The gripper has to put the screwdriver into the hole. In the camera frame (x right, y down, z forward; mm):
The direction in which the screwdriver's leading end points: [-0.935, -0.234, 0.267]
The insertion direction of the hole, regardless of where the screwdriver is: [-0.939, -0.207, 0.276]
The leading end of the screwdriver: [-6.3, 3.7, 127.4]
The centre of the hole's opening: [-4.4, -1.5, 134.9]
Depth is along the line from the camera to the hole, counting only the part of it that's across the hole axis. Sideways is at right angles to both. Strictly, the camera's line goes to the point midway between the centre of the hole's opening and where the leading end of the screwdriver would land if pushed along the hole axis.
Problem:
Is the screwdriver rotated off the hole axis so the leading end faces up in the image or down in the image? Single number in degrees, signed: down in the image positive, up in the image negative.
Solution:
-2

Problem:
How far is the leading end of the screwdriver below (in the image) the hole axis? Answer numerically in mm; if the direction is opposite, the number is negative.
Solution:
6

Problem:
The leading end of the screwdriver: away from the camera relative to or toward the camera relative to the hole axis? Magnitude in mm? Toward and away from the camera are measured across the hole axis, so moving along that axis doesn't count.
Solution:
toward, 7 mm
